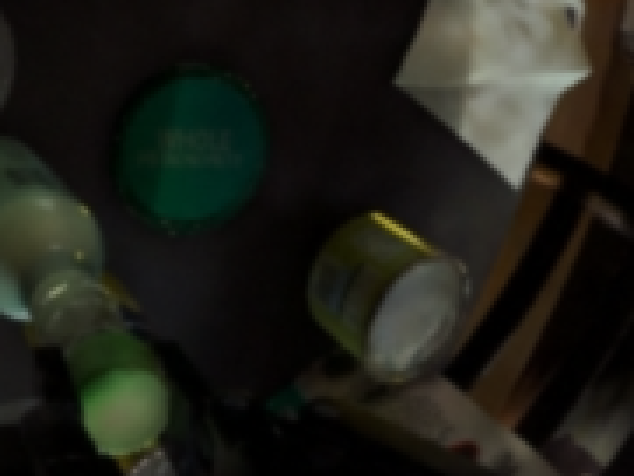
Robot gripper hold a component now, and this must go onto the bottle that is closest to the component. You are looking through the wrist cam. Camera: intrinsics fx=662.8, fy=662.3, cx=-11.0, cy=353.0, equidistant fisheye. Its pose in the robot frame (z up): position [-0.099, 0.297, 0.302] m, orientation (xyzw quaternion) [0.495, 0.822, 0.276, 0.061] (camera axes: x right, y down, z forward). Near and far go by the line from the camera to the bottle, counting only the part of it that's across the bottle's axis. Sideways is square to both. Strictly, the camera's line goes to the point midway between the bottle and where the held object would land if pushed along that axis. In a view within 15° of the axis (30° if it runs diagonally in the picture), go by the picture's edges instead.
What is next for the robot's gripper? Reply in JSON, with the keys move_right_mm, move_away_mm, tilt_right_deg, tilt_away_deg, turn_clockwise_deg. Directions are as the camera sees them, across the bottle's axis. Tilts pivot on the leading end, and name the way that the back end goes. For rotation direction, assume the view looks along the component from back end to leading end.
{"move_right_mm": 0.5, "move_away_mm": -0.2, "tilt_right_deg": 3, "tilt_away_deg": 9, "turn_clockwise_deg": 0}

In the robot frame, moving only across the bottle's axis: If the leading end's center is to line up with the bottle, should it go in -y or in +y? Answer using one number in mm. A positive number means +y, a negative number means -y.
0.1

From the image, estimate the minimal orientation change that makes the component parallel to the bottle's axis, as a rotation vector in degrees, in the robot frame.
[-10, 1, 0]

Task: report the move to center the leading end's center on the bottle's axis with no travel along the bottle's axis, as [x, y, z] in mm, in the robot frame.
[-0.5, 0.1, 0.0]

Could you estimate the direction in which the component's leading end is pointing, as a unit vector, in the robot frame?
[0.03, 0.17, -0.99]

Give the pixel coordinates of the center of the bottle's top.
[98, 357]

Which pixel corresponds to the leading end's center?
[107, 376]

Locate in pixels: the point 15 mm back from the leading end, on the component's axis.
[119, 405]

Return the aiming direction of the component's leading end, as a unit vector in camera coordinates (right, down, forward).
[-0.04, -0.43, 0.90]

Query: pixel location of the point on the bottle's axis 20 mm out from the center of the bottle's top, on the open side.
[123, 400]

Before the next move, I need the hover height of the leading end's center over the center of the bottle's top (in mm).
8.5 mm

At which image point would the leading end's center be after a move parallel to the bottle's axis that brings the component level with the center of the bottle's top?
[97, 358]
